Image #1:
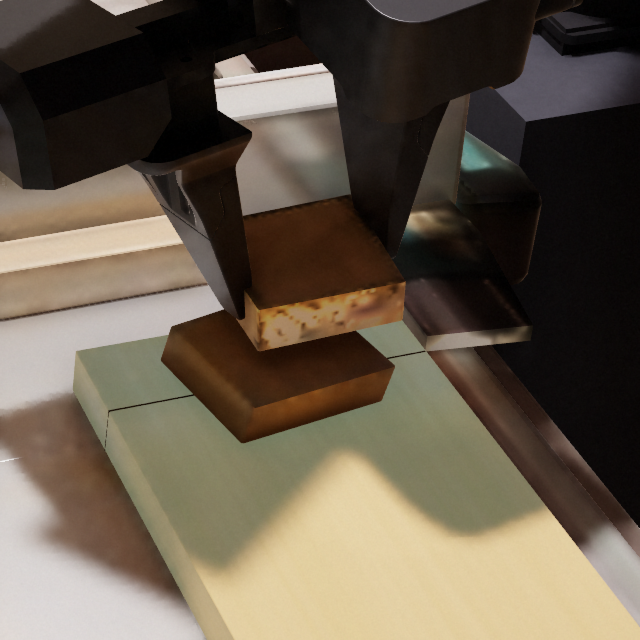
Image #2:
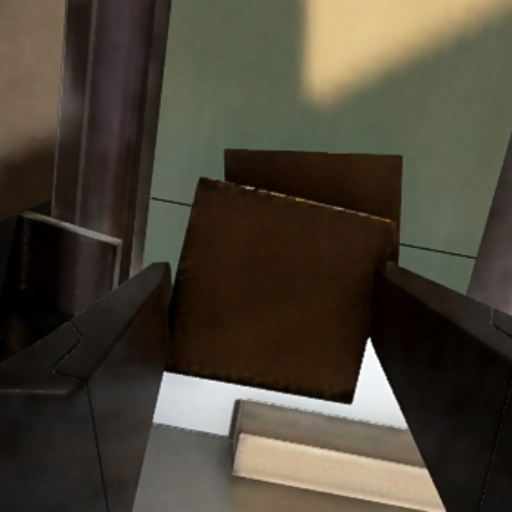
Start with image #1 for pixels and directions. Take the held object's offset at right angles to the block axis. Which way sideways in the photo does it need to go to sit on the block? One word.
left

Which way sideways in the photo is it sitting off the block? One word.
right

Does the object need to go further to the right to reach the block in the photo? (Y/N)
N

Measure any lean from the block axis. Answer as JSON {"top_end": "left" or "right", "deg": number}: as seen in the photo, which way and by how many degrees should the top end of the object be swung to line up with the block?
{"top_end": "right", "deg": 4}

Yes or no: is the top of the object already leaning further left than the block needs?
yes

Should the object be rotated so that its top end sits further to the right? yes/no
yes

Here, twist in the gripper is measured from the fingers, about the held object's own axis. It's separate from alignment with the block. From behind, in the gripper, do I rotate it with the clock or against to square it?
against

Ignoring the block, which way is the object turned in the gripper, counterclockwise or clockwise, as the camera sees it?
It's turned clockwise in the gripper.

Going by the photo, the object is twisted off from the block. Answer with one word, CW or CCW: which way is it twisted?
CW

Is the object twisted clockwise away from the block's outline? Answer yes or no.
Yes

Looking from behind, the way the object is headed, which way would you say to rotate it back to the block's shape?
Counterclockwise.

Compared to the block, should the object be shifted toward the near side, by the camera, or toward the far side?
Toward the near side, 15.4 mm.

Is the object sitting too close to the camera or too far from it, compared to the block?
Too far
